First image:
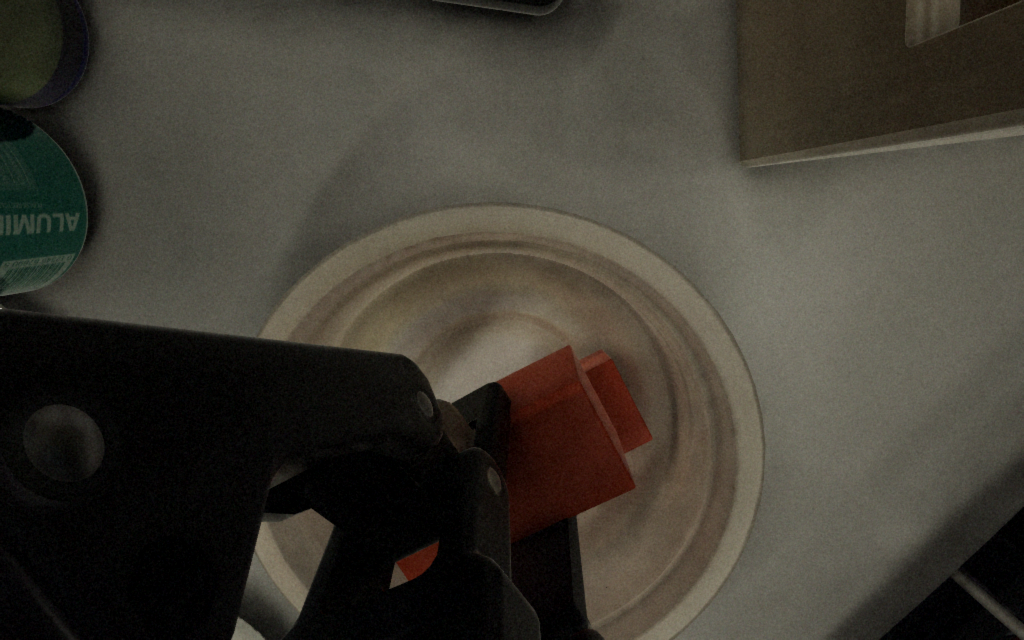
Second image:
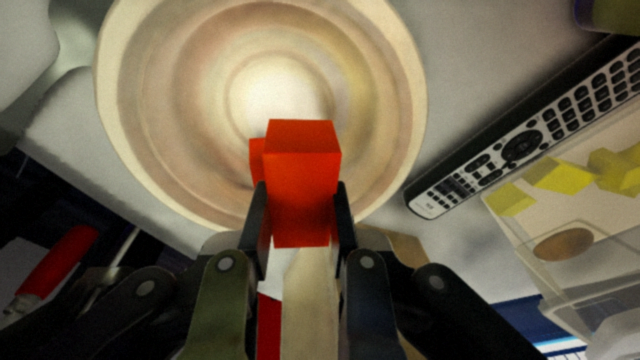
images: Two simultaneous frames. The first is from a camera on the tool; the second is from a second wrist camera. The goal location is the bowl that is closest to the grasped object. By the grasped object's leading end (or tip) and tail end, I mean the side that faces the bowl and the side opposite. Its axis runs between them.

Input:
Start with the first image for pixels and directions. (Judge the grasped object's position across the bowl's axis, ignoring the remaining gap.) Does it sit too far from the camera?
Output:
No.

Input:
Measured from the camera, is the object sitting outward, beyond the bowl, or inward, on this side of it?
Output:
Inward

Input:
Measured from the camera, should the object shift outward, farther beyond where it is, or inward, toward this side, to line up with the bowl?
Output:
Outward
